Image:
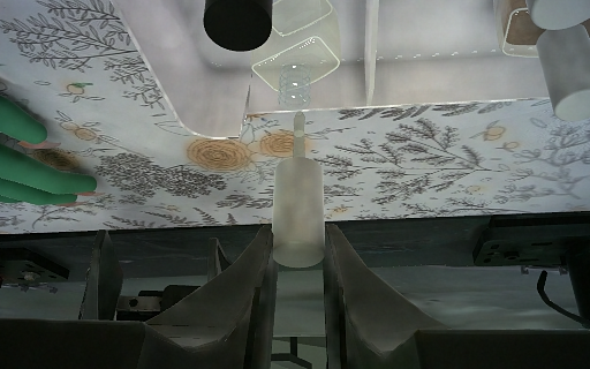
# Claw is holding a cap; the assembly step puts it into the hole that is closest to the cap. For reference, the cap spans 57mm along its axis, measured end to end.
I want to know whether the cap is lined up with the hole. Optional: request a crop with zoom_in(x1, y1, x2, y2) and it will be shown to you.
zoom_in(250, 50, 390, 190)
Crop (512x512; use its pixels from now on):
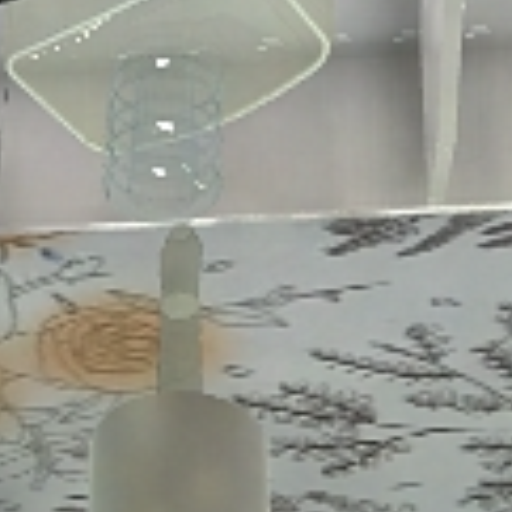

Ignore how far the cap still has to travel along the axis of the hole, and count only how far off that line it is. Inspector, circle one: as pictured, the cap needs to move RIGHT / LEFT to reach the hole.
Left

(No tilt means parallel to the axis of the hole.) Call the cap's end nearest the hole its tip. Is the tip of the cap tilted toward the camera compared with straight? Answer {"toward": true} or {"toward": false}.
{"toward": false}

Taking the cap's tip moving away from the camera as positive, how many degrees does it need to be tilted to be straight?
-9°

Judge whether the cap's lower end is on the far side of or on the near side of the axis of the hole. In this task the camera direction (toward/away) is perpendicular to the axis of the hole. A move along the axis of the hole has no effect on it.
Far side
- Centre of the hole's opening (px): (162, 193)
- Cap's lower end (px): (180, 231)
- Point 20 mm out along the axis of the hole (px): (157, 368)
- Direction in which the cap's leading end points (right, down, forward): [0.01, -0.79, 0.61]
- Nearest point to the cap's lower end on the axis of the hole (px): (161, 217)
